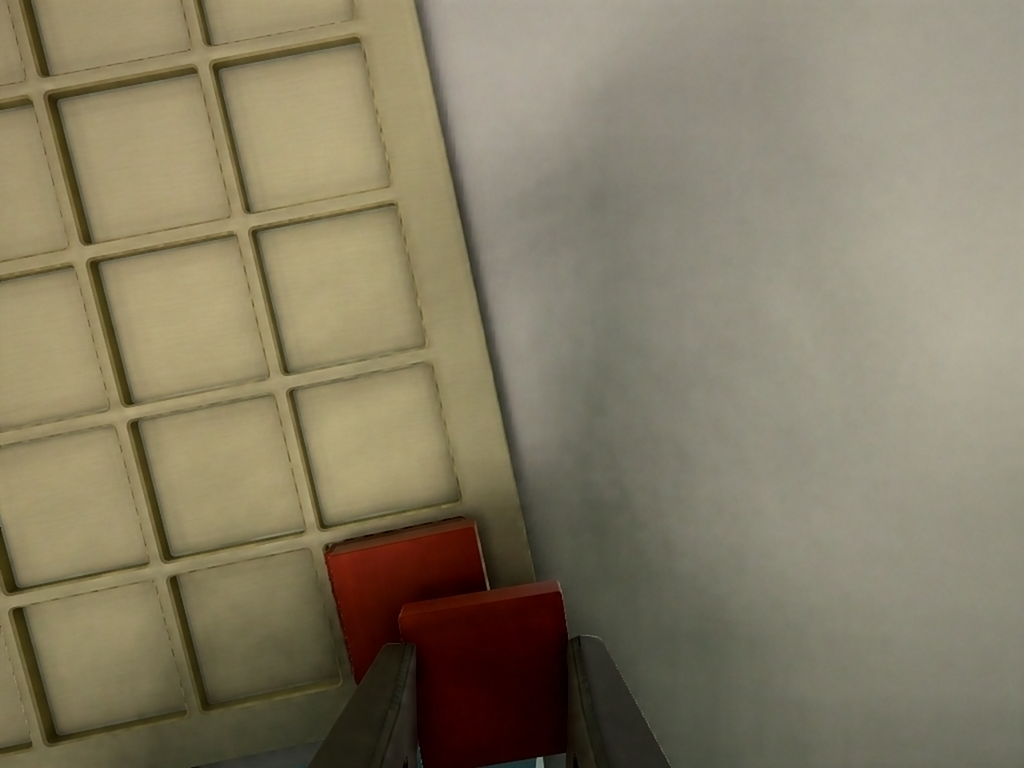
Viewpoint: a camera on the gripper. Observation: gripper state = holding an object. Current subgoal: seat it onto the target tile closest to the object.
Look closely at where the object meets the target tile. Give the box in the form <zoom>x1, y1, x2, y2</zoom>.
<zoom>260, 298, 730, 768</zoom>
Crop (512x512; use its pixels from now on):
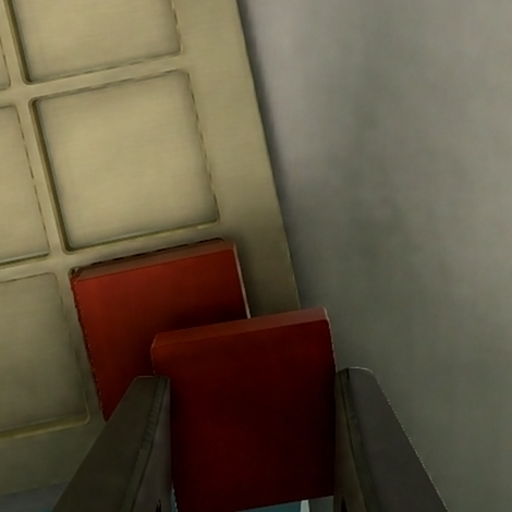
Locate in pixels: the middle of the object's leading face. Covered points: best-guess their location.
(253, 401)
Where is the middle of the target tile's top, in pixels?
(170, 342)
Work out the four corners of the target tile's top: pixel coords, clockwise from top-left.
(72, 281), (233, 247), (266, 402), (107, 436)
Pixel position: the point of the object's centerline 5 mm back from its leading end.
(253, 419)
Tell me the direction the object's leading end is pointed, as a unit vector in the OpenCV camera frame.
[-0.02, -0.04, 1.00]
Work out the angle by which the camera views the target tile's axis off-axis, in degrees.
25°
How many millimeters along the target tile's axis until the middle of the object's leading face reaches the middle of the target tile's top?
6.5 mm
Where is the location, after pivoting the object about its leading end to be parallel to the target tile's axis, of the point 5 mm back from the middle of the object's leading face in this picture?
(253, 420)
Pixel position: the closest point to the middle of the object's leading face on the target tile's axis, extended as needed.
(165, 361)
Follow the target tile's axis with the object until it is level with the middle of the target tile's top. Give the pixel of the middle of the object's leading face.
(253, 380)
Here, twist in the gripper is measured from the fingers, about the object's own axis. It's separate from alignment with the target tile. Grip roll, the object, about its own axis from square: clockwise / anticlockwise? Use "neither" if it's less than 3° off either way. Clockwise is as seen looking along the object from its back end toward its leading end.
Anticlockwise
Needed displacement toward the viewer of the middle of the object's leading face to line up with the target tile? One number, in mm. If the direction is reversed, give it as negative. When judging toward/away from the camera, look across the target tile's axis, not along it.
+4.5
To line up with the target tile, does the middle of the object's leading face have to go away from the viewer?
No
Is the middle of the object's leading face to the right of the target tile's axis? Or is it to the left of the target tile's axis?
Right
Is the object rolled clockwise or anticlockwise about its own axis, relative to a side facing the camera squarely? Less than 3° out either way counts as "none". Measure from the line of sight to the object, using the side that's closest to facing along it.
Anticlockwise
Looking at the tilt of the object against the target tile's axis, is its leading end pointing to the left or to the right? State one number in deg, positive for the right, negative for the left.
+1
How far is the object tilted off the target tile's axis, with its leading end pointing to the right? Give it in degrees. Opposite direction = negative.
+1
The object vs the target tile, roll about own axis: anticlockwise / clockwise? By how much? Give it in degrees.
Clockwise, 3°
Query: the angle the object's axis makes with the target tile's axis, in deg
1°
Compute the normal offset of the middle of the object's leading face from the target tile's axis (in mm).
14.3 mm
